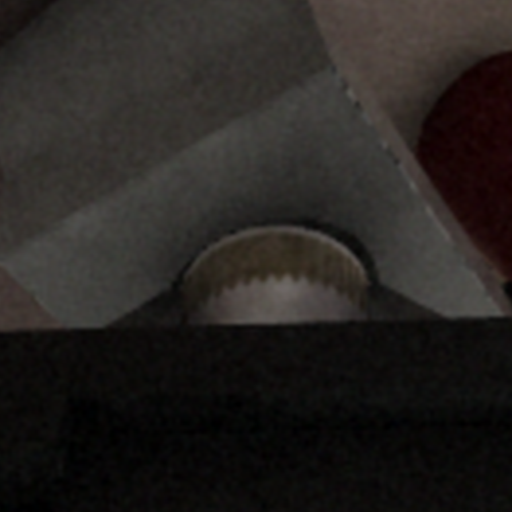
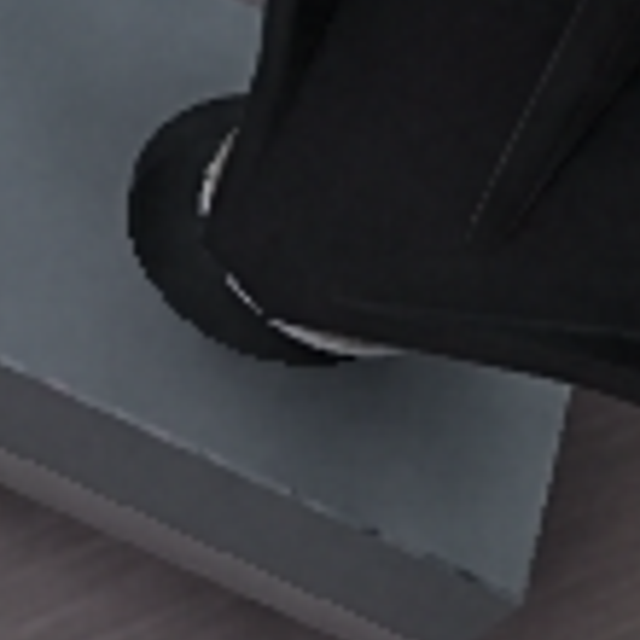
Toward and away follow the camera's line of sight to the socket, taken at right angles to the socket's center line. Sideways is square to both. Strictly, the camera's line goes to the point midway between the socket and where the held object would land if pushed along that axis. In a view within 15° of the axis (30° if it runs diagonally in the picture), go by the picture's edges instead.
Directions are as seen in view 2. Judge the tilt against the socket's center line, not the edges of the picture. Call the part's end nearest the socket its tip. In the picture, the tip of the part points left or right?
left

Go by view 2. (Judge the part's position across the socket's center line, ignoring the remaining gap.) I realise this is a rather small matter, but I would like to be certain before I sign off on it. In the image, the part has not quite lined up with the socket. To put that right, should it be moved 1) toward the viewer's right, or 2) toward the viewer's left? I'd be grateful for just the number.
2

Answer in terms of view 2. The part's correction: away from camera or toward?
Away from the camera.

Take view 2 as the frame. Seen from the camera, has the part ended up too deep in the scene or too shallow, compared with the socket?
Too shallow

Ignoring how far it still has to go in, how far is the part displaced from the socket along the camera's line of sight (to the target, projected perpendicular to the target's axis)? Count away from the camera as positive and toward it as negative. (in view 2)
-2 mm

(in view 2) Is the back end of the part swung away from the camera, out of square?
Yes

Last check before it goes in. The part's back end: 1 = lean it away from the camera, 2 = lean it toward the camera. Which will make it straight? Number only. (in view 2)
2
